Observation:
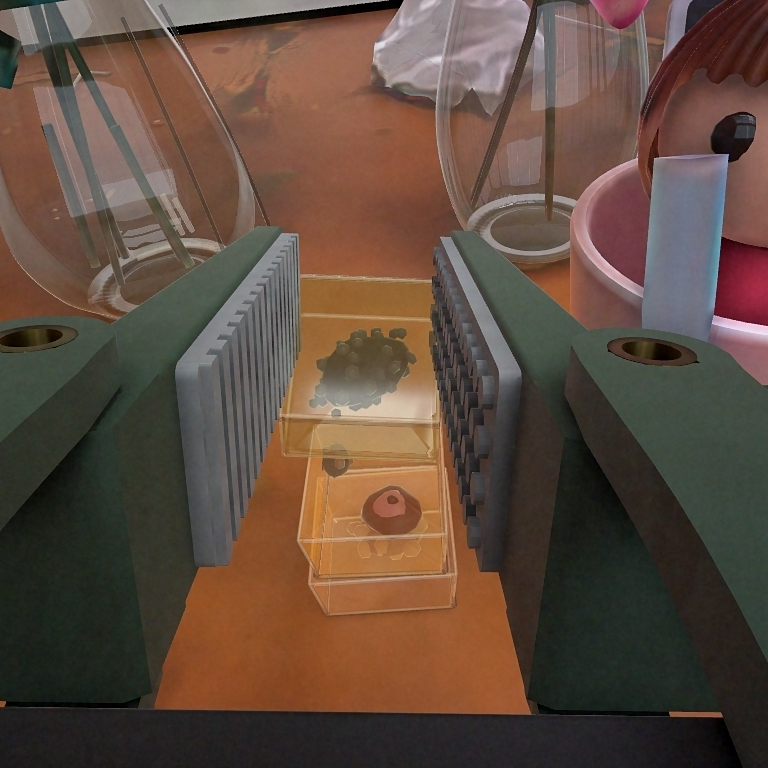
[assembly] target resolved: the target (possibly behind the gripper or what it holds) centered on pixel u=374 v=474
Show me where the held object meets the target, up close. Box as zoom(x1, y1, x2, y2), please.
zoom(160, 200, 580, 620)
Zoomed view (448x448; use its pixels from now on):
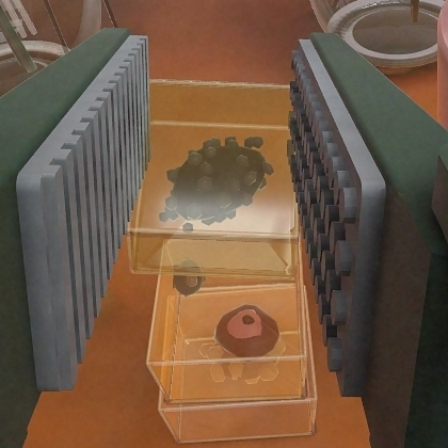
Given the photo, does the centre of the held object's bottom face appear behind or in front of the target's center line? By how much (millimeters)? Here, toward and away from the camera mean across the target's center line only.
behind, 6.7 mm
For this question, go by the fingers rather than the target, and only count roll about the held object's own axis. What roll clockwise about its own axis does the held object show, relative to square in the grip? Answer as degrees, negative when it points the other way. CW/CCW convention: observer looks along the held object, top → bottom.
+1
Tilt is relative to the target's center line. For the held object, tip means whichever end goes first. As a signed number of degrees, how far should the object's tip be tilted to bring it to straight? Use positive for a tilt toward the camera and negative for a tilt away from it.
+21°
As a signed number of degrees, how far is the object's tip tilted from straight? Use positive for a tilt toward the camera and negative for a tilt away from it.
-21°
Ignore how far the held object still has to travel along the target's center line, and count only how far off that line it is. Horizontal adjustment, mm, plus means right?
-1.2 mm
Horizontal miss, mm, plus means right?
1.2 mm
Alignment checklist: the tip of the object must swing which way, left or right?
right
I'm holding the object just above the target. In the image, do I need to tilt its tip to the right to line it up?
Yes
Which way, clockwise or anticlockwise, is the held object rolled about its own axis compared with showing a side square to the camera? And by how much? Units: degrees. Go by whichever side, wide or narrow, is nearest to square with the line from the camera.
clockwise, 4°
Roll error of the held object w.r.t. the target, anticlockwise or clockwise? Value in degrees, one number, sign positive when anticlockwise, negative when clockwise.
-2
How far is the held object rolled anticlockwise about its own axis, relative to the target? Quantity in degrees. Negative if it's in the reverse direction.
-2
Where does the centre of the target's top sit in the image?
(228, 292)
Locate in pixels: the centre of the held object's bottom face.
(217, 197)
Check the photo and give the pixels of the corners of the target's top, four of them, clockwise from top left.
(162, 238), (301, 230), (308, 358), (143, 365)
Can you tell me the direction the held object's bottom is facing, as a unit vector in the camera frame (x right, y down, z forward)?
[-0.02, 0.46, 0.89]
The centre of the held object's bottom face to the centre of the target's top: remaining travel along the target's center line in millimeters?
19.2 mm
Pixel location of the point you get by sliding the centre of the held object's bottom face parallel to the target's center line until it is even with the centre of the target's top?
(229, 266)
